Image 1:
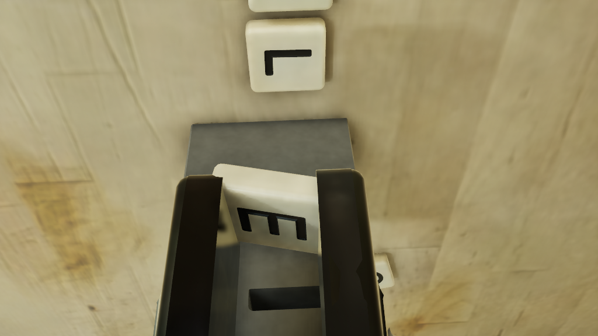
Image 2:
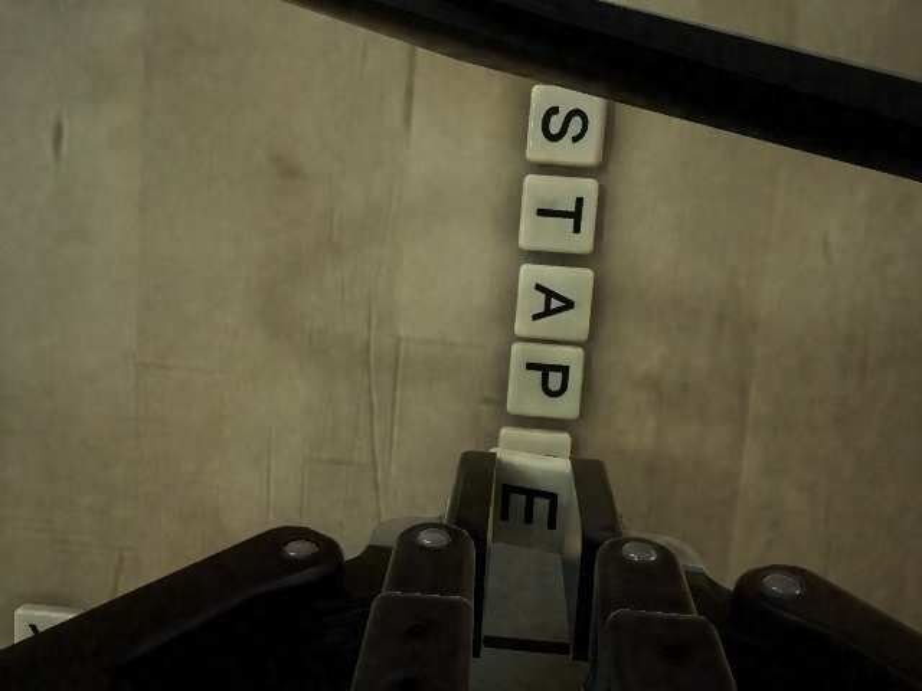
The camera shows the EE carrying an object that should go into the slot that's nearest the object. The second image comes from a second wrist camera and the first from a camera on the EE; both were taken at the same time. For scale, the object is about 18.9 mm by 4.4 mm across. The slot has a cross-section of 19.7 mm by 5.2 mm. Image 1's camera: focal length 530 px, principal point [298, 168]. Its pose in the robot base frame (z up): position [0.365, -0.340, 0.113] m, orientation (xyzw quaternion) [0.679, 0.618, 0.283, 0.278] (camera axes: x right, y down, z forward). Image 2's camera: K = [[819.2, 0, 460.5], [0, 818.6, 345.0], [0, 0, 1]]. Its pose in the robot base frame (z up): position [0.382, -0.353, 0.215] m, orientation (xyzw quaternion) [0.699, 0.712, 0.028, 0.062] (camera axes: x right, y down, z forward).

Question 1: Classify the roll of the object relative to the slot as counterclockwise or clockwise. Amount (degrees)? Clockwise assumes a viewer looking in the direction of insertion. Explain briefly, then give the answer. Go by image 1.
Across its leading end, its midline runs from [227, 229] to [329, 246]
Matched to the slot, that would run from [225, 240] to [329, 235]
So it's rolled about 13° clockwise
So: 13 degrees clockwise
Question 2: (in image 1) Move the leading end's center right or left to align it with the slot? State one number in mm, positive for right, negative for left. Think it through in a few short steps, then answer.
Leading end at [277, 237], slot at [295, 297]
Gap along the axis ≈ 21.4 mm
Pushed straight in, it lands at [282, 298]
Its miss has a component of 13.2 px left
Scale that way ≈ 4.77 px/mm
Offset = 13.2 / 4.77 = 2.8 mm
So: 2.8
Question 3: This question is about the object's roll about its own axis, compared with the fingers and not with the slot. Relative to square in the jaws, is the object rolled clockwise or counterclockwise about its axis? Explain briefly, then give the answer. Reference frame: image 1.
Across its leading end, its midline runs from [227, 229] to [329, 246]
Square in the fingers, that would run from [225, 240] to [329, 235]
So it's rolled about 12° clockwise
So: Clockwise
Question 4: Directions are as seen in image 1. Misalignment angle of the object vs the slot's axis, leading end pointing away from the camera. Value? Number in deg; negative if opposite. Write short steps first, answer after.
Leading end at [277, 237]
10 mm back along its center line: [273, 210]
If it were straight, that would be at [274, 202]
The difference has a component of 7.6 px toward the camera
At about 4.68 px/mm, that's 7.6 / 4.68 = 1.6 mm
Its rear end leans asin(1.6 / 10) = 9° that way, so its leading end points away from the camera
So: 9
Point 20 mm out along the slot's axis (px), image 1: [293, 242]
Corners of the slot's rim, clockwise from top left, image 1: [248, 289], [340, 284], [343, 306], [248, 311]
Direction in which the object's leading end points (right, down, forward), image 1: [0.03, 0.56, 0.83]
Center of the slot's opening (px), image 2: [531, 645]
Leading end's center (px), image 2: [526, 544]
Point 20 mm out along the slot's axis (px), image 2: [539, 552]
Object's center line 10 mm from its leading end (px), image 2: [530, 499]
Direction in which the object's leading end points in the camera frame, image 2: [-0.05, 0.96, 0.29]
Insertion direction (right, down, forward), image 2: [-0.08, 0.99, 0.13]
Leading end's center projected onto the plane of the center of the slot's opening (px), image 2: [517, 644]
